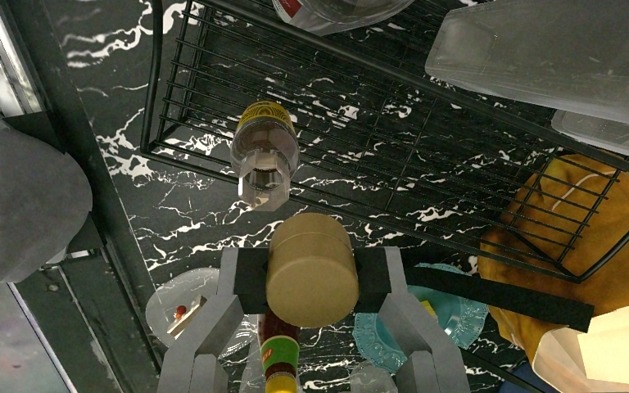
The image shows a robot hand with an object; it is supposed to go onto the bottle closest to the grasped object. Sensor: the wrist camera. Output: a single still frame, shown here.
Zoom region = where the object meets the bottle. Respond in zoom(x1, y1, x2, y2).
zoom(200, 130, 390, 320)
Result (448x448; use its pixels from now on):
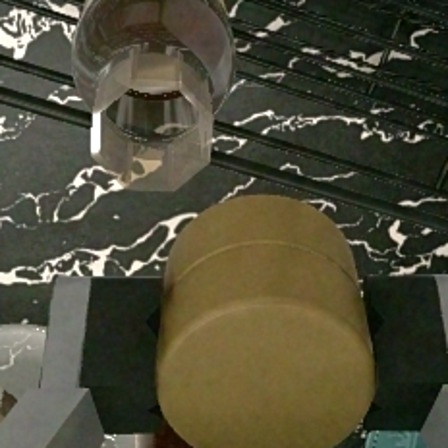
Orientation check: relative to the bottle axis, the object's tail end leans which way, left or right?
Left
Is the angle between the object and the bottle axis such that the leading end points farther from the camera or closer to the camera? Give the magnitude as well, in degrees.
5° closer
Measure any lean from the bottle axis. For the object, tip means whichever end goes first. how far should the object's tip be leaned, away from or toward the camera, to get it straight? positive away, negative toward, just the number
+5°
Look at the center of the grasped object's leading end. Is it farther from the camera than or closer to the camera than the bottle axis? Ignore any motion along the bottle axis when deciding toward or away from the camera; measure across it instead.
Farther
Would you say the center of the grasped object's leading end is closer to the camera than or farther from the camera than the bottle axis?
Farther
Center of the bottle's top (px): [152, 136]
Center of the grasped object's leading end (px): [260, 273]
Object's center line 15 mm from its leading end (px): [263, 335]
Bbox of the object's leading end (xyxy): [166, 192, 353, 347]
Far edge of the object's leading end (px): [265, 347]
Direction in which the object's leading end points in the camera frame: [-0.04, -0.46, 0.89]
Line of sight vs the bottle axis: 20°
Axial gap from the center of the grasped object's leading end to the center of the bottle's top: 36 mm
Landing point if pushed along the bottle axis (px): [240, 181]
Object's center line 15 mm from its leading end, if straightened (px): [271, 326]
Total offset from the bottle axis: 19 mm
